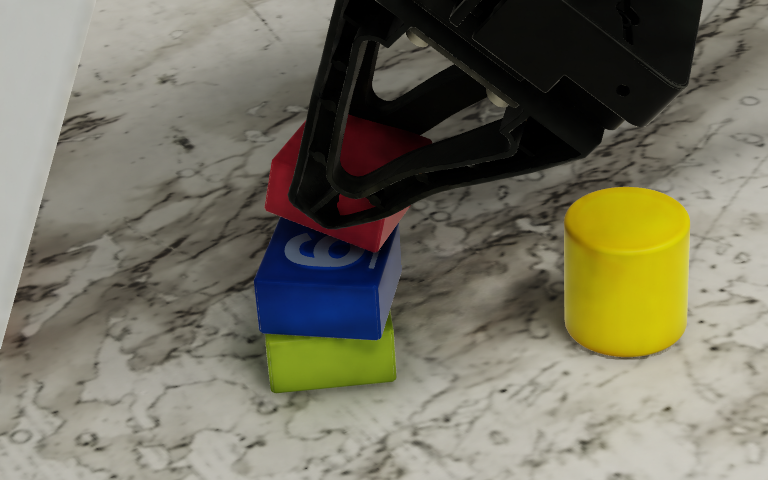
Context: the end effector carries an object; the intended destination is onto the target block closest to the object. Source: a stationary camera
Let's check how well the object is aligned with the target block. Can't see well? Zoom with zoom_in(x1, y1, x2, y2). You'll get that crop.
zoom_in(190, 60, 480, 350)
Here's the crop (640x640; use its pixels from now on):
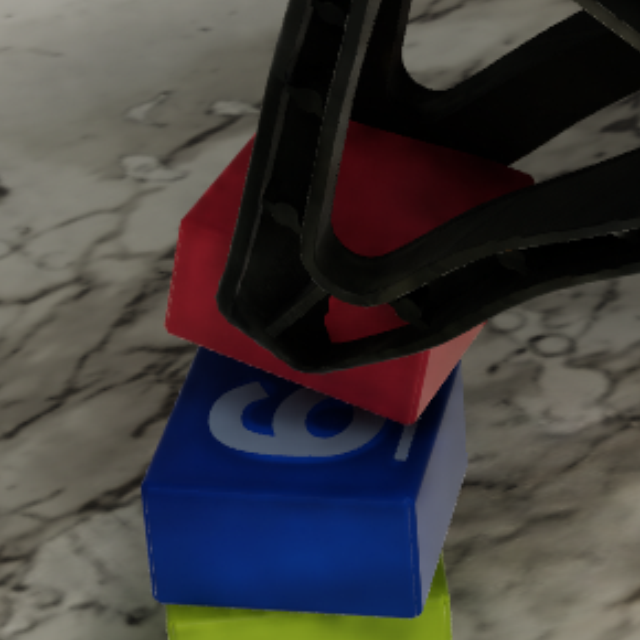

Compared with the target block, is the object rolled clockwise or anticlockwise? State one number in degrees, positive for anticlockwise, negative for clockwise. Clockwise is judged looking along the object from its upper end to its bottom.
-12

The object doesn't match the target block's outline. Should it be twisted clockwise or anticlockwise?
anticlockwise

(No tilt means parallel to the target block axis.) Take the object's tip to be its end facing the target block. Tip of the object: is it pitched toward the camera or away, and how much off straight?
Away, 6°

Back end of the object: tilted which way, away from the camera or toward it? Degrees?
Toward the camera, 6°

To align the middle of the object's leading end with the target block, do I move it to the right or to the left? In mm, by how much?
4.9 mm left

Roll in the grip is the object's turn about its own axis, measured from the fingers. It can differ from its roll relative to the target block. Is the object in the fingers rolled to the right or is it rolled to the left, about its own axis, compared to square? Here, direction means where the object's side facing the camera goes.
Left

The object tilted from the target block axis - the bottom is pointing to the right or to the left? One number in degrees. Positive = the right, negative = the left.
-12

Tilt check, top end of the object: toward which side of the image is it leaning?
Right

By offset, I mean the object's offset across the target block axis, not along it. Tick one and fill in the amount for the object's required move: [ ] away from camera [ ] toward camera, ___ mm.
Toward camera, 12.7 mm

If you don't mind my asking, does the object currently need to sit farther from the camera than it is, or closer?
closer
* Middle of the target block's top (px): (303,416)
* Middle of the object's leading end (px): (340,309)
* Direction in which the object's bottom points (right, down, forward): [-0.16, 0.78, 0.61]
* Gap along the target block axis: 5.1 mm
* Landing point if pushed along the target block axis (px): (343,349)
